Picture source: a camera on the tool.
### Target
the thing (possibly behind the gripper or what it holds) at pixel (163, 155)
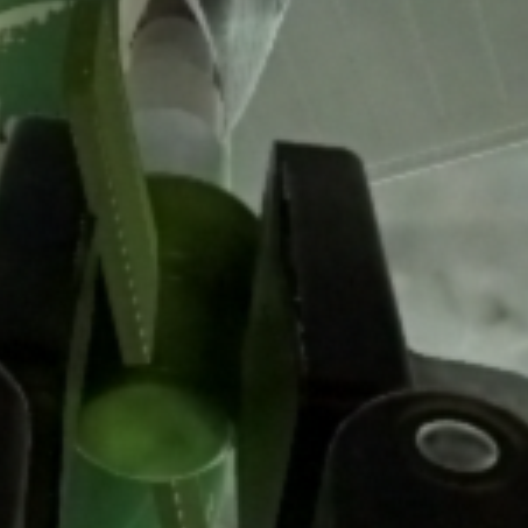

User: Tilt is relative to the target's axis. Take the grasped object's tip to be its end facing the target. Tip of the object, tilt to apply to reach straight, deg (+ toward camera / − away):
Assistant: -5°

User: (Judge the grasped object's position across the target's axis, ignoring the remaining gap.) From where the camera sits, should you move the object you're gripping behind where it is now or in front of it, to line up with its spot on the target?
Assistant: In front

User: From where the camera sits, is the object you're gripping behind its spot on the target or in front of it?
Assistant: Behind

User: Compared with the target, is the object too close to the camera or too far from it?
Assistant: Too far
